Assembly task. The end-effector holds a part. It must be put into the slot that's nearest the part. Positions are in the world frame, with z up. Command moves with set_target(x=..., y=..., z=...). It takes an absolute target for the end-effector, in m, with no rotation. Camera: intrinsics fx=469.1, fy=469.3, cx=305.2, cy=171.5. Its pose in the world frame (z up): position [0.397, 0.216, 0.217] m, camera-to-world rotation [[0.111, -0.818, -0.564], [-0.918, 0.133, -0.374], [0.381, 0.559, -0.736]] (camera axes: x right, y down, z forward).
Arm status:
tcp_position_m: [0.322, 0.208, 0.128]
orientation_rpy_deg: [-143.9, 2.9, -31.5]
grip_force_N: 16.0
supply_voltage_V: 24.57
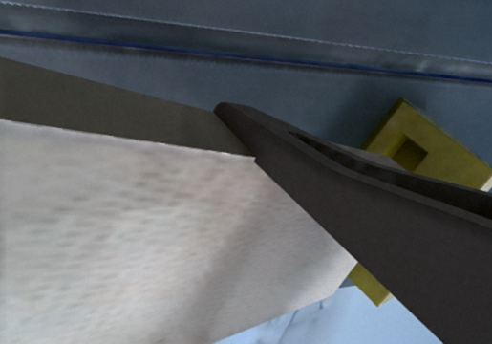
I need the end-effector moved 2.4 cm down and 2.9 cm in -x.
set_target(x=0.293, y=0.208, z=0.104)
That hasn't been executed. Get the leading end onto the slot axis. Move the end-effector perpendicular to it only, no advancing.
set_target(x=0.331, y=0.211, z=0.112)
